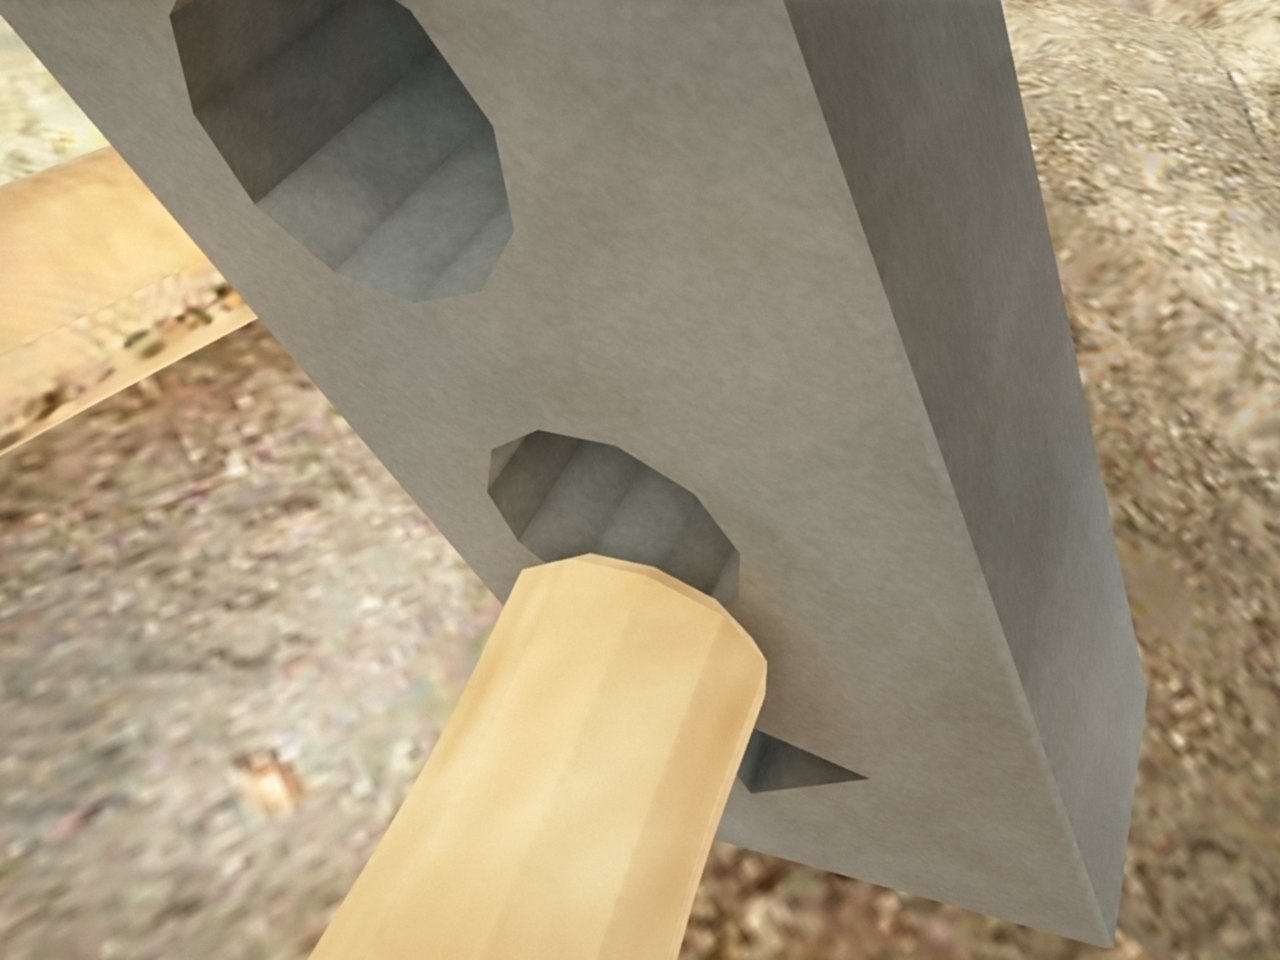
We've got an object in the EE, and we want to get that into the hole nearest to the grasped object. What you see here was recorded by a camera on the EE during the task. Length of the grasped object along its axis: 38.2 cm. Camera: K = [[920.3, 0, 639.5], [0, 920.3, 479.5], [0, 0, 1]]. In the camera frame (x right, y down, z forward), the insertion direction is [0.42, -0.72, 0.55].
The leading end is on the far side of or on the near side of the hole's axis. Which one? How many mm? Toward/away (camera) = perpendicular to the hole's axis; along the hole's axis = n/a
far side, 3.7 mm

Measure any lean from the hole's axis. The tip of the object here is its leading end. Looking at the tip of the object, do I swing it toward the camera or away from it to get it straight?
Away

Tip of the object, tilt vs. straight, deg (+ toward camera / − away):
2°
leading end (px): (646, 620)
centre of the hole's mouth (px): (609, 533)
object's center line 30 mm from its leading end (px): (544, 863)
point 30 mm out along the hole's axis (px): (484, 750)
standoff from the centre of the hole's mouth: 6.1 mm
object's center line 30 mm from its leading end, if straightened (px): (527, 853)
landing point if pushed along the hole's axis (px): (666, 581)
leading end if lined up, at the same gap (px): (587, 572)
